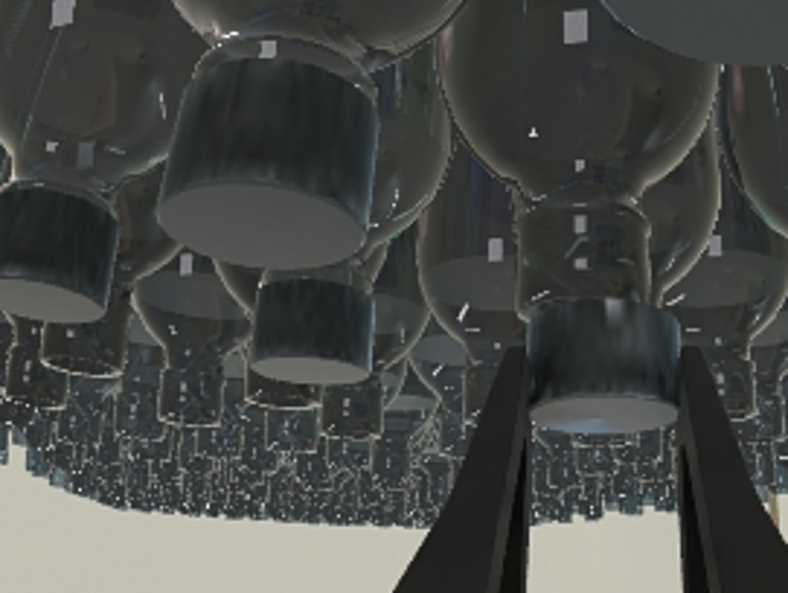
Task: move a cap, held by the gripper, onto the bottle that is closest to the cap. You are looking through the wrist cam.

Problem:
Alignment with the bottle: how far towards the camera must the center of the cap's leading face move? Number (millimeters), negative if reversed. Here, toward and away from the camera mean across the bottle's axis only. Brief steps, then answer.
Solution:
Leading end at (603, 328), bottle at (583, 314)
Gap along the axis ≈ 2.4 mm
Pushed straight on, it lands at (603, 316)
Its miss has a component of 2.5 px away from the camera
Scale that way ≈ 1.62 px/mm
Offset = 2.5 / 1.62 = 1.5 mm
Answer: 1.5
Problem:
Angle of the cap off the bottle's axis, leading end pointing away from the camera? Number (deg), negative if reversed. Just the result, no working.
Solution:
4
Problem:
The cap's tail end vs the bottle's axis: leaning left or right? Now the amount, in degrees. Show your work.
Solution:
Leading end at (603, 328)
10 mm back along its center line: (603, 379)
If it were straight, that would be at (604, 381)
The difference has a component of 0.9 px left
At about 5.5 px/mm, that's 0.9 / 5.5 = 0.2 mm
Its tail end leans asin(0.2 / 10) = 1° that way, so its leading end points right
Answer: Left, 1°
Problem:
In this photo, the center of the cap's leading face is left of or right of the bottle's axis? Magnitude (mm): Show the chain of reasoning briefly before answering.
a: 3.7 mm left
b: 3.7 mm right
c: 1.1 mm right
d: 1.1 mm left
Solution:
Leading end at (603, 328), bottle at (583, 314)
Gap along the axis ≈ 2.4 mm
Pushed straight on, it lands at (603, 316)
Its miss has a component of 20.1 px right
Scale that way ≈ 5.39 px/mm
Offset = 20.1 / 5.39 = 3.7 mm
Answer: b
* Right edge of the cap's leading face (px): (678, 328)
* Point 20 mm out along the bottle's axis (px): (584, 421)
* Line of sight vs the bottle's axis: 72°
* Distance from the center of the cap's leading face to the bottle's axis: 4.0 mm
